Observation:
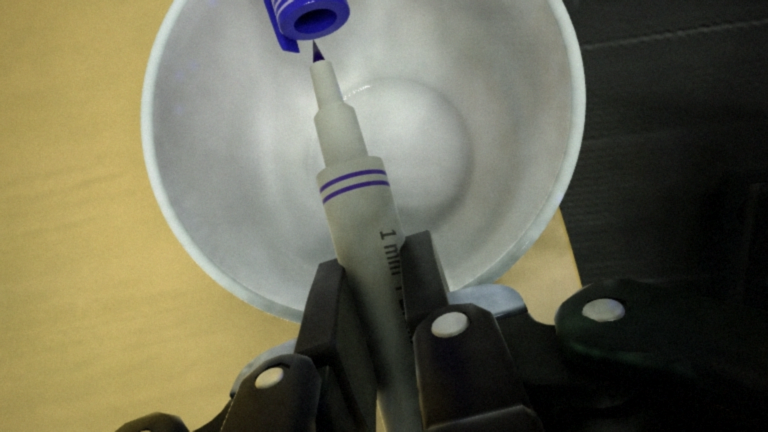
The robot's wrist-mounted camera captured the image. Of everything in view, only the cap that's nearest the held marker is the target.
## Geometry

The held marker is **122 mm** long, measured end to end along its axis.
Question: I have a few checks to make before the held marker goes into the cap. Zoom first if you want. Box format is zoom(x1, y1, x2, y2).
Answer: zoom(230, 0, 400, 170)
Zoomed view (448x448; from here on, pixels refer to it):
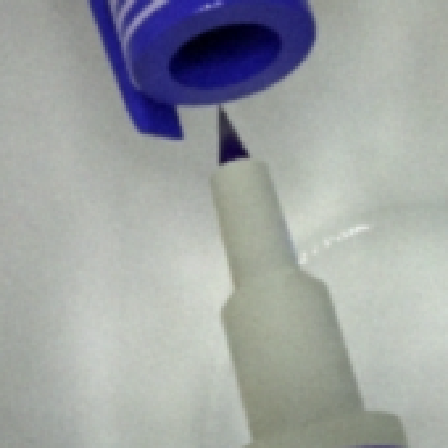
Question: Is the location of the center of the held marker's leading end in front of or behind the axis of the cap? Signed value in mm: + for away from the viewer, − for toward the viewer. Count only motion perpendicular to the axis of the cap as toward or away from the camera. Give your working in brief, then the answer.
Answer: Leading end at [217, 99], cap at [225, 57]
Gap along the axis ≈ 4.7 mm
Pushed straight in, it lands at [203, 52]
Its miss has a component of 10.3 px toward the viewer
Scale that way ≈ 5.47 px/mm
Offset = 10.3 / 5.47 = 1.9 mm
So: -1.9
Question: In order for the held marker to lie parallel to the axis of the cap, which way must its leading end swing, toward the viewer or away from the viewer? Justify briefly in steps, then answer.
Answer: Leading end at [217, 99]
30 mm back along its center line: [301, 396]
If it were straight, that would be at [310, 403]
The difference has a component of 8.5 px toward the viewer
At about 2.67 px/mm, that's 8.5 / 2.67 = 3.2 mm
Its rear end leans asin(3.2 / 30) = 6° that way, so its leading end points away from the viewer
So: Toward
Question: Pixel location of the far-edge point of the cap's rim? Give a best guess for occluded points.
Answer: [233, 84]
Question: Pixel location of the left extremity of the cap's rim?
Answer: [169, 73]
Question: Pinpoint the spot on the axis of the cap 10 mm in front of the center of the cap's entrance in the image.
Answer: [255, 154]
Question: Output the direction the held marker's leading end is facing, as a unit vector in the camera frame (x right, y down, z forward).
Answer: [-0.27, -0.94, 0.20]
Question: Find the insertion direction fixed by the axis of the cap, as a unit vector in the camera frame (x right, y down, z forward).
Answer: [-0.29, -0.95, 0.09]
